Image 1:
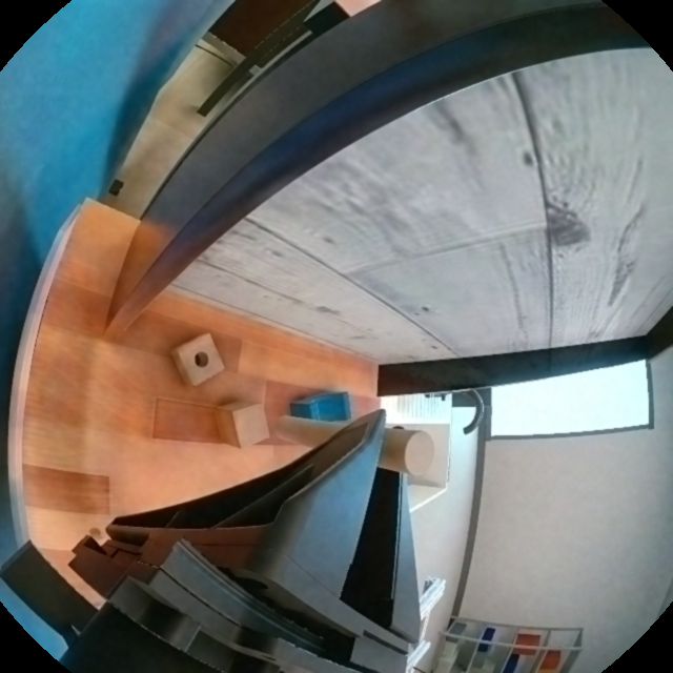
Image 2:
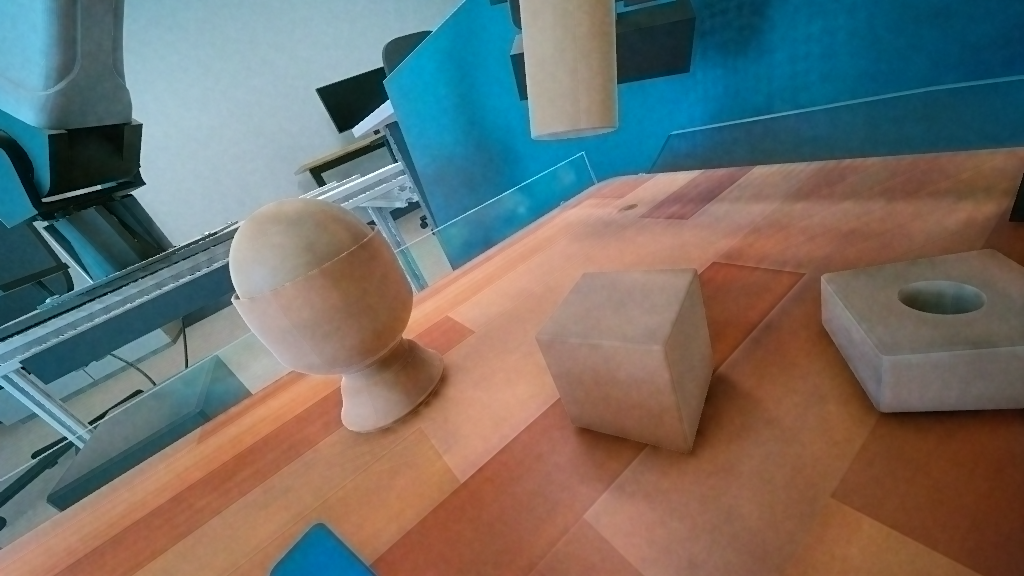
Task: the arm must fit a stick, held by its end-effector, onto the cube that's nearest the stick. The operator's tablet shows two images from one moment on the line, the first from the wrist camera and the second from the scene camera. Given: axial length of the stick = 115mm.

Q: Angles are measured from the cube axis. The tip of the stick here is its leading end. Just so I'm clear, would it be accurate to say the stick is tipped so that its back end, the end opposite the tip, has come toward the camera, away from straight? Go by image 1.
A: Yes

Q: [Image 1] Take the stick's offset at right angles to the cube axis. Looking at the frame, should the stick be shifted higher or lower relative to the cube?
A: Lower
